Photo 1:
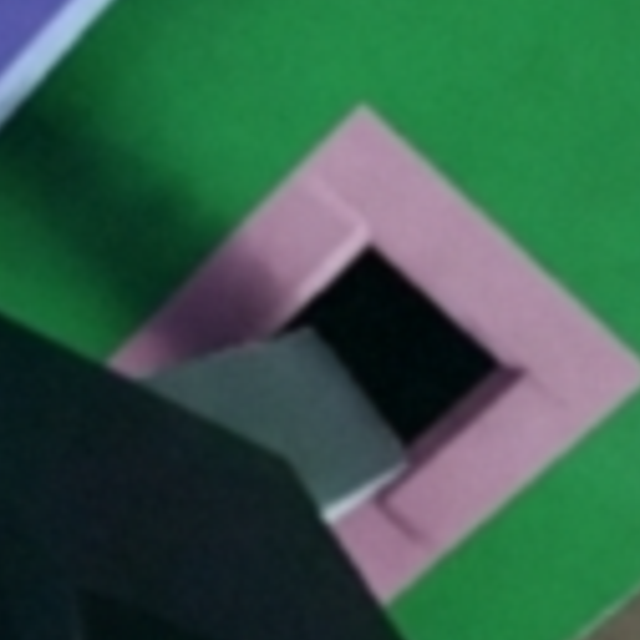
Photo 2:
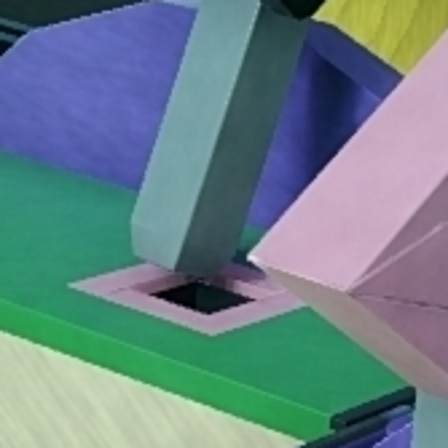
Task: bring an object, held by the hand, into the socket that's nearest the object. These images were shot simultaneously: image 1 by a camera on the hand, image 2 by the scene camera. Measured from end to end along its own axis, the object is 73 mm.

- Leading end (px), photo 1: (320, 432)
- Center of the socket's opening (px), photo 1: (371, 368)
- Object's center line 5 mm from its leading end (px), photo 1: (291, 444)
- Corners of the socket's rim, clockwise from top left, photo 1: (230, 366), (366, 233), (516, 371), (376, 497)
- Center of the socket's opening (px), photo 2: (202, 290)
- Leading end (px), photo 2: (172, 268)
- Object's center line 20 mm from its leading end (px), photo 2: (221, 117)
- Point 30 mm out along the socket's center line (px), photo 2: (218, 55)
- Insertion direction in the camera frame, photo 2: [-0.08, 0.95, 0.29]
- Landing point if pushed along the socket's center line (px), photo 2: (172, 281)
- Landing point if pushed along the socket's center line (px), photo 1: (324, 420)

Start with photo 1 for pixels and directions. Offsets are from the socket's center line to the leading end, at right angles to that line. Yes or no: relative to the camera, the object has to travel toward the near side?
Yes

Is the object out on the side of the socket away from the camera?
Yes

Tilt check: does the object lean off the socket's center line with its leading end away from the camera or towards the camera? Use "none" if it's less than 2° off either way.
Away

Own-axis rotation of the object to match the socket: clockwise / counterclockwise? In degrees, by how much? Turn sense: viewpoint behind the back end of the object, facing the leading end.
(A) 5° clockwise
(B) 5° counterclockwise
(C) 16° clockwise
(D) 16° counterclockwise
B

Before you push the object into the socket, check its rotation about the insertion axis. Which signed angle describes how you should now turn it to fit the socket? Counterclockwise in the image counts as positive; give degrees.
+5°

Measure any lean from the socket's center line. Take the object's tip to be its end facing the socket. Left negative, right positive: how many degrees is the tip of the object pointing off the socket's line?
15°
